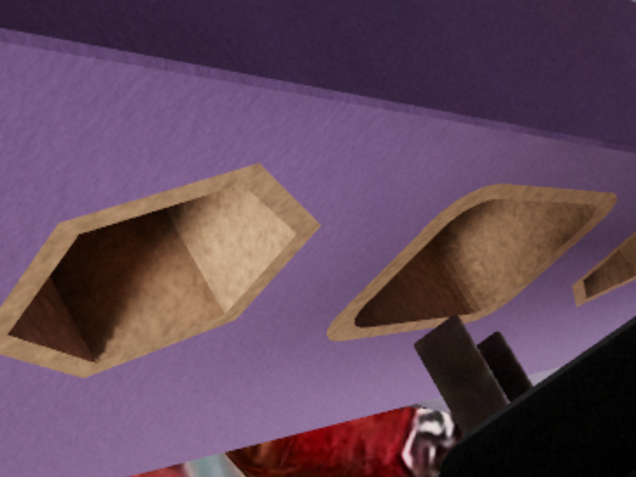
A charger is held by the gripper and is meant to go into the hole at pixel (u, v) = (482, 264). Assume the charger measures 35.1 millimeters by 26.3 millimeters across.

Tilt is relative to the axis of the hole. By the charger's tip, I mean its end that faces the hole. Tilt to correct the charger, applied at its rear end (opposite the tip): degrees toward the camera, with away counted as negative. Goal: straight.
-4°
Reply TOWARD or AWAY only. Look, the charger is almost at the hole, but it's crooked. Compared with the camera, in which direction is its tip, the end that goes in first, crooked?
AWAY
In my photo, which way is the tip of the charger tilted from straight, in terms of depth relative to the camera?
Away from the camera
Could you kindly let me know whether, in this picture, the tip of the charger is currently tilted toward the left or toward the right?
The tip is tilted toward the right.
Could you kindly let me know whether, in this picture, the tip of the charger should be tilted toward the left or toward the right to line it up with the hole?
The tip should be tilted toward the left.
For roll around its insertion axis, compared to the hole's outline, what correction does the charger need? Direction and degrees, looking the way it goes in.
Counterclockwise 16°
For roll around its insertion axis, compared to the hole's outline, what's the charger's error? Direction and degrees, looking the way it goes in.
Clockwise 16°
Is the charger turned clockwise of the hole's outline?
Yes.
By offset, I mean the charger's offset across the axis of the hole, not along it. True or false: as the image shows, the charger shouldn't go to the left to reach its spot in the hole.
True
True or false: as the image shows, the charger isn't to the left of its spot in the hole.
False
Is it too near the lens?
Yes
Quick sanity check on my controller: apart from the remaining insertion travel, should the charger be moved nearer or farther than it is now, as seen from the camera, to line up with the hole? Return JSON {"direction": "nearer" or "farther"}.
{"direction": "farther"}
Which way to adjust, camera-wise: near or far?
Far.
